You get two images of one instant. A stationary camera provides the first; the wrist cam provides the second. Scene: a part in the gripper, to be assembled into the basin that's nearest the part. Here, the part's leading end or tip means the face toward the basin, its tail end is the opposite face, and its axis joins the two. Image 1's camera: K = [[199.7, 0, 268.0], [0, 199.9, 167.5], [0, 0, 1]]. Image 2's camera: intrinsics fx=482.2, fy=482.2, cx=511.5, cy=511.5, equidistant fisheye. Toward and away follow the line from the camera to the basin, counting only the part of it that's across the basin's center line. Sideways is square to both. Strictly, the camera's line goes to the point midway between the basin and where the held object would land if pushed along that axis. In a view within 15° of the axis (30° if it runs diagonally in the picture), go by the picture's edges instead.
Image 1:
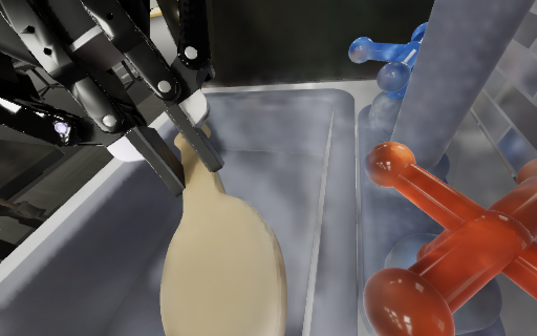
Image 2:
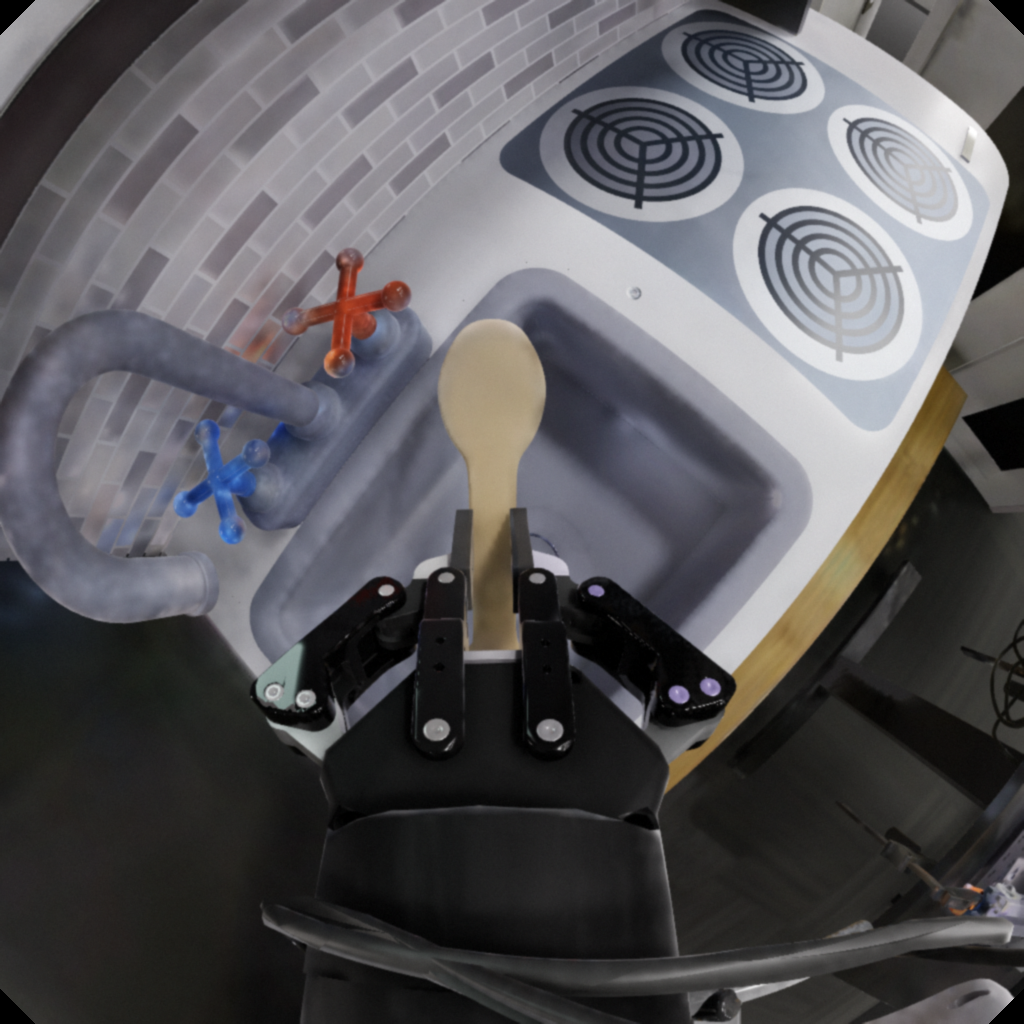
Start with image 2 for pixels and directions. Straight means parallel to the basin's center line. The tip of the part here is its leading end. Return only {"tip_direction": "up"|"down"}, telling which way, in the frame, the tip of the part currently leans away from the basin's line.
{"tip_direction": "up"}

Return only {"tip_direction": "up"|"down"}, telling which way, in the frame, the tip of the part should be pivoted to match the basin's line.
{"tip_direction": "down"}

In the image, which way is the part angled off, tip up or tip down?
Tip up

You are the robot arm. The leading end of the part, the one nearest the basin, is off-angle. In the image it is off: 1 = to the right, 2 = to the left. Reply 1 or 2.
2

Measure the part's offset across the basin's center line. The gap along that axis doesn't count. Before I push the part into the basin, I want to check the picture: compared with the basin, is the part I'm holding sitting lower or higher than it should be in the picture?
higher

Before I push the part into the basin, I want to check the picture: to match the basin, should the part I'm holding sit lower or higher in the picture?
lower

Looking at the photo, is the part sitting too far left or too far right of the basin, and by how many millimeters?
Too far right, 3.4 mm

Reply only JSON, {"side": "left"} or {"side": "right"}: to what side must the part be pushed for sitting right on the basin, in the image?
{"side": "left"}

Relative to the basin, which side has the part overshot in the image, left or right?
Right
